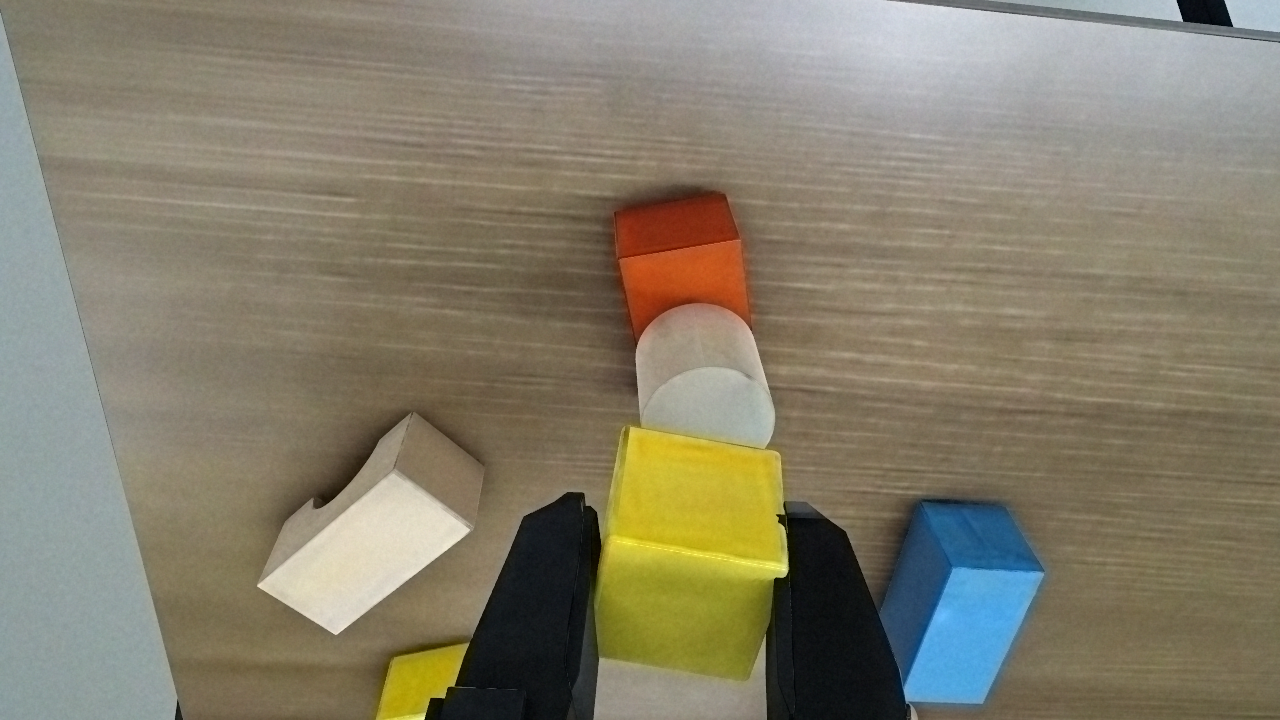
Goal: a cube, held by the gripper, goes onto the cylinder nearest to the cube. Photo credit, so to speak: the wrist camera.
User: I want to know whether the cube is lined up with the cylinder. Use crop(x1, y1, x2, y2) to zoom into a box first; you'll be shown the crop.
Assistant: crop(430, 220, 890, 680)
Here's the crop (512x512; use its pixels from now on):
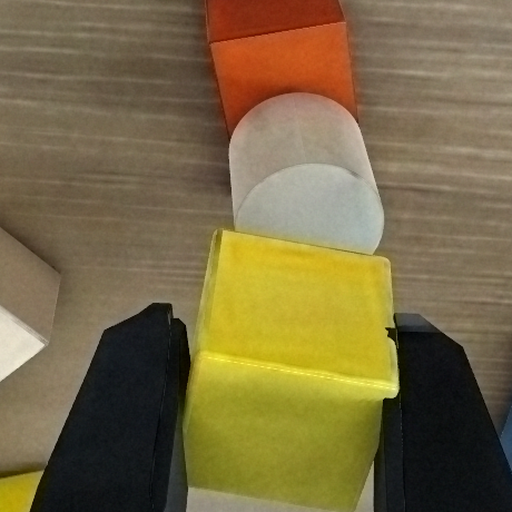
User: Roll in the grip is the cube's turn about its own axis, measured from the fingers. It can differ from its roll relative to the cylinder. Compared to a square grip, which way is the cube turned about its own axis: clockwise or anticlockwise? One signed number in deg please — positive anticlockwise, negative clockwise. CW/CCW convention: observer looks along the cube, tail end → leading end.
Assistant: -11
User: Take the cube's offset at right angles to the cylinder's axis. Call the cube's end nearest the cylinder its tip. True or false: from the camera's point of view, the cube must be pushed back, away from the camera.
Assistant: True
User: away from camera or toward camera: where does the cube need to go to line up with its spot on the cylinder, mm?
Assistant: away from camera, 3.9 mm
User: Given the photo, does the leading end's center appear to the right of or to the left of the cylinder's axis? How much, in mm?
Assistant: 6.6 mm left
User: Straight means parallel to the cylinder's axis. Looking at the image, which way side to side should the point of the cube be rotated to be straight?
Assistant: Left
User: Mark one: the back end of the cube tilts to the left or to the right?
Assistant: left
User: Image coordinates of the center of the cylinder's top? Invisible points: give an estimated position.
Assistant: (310, 228)
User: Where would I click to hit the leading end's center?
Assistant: (286, 306)
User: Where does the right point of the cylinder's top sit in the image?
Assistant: (385, 216)
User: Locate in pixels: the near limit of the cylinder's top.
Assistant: (300, 164)
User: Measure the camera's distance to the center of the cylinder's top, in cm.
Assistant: 19.2 cm
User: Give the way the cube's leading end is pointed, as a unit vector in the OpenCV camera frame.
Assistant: [0.08, -0.54, 0.84]
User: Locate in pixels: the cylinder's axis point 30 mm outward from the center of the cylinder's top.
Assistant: (329, 330)
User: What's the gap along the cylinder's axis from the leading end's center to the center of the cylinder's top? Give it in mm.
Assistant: 26.7 mm
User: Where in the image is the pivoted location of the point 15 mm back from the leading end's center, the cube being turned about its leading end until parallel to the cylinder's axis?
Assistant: (294, 367)
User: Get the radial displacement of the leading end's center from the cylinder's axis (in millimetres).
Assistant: 7.7
